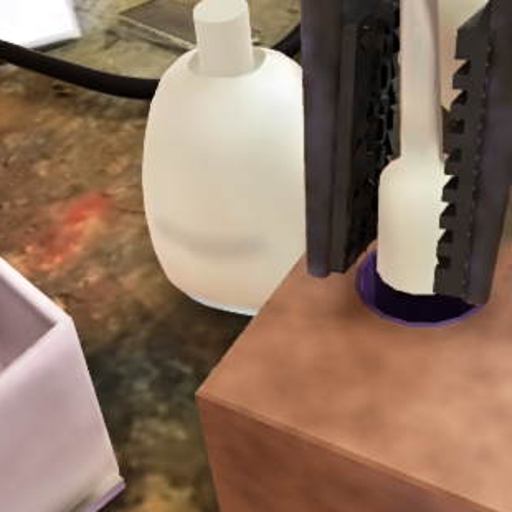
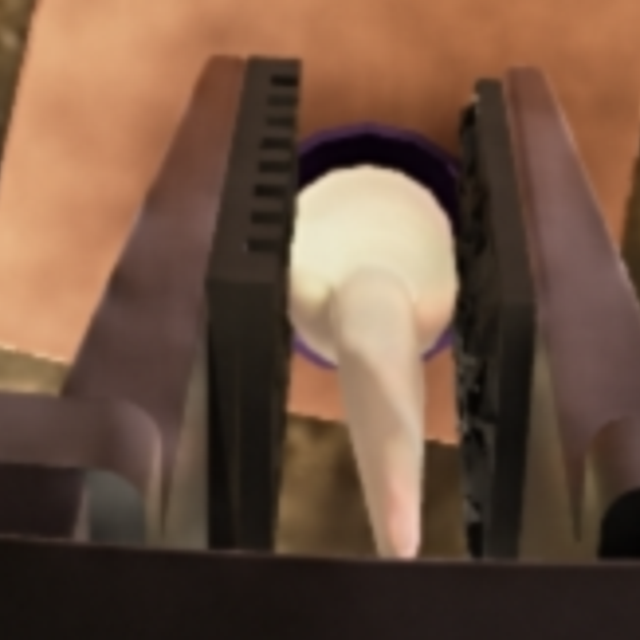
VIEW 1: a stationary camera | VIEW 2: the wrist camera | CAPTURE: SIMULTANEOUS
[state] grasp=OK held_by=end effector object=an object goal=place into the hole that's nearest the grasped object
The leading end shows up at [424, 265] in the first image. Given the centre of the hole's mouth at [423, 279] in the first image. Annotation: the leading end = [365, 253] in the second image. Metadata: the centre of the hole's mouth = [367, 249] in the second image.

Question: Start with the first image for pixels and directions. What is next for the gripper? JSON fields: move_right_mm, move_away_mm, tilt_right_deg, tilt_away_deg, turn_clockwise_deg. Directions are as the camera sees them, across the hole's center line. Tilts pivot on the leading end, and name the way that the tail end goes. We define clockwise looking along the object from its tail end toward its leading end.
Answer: {"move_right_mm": -0.1, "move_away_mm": 0.0, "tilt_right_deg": 0, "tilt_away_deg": -5, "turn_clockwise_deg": 0}
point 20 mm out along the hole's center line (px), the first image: [422, 184]
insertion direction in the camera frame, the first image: [0.26, 0.72, 0.65]
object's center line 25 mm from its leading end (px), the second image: [371, 313]
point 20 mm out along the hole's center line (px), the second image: [366, 272]
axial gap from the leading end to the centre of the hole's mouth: 3.1 mm
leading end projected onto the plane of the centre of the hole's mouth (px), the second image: [365, 250]
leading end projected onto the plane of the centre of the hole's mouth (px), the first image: [424, 279]

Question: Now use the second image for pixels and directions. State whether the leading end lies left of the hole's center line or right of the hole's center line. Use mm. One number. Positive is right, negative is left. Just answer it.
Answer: -0.1
